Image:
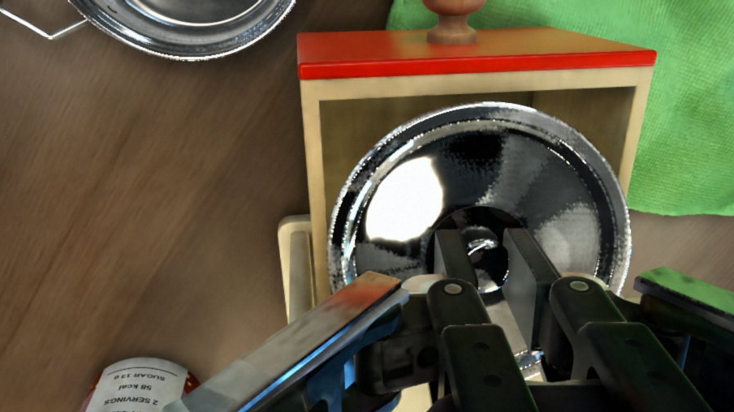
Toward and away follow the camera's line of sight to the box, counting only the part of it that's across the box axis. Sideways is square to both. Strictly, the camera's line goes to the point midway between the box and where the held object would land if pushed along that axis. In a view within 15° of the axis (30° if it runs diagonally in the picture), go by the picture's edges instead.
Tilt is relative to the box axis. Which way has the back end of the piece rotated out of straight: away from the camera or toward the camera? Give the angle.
Toward the camera, 13°

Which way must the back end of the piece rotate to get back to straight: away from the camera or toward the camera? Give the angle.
Away from the camera, 13°

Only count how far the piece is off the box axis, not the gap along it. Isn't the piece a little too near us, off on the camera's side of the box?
Yes

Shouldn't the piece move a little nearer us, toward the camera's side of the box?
No

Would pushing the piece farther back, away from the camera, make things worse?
No
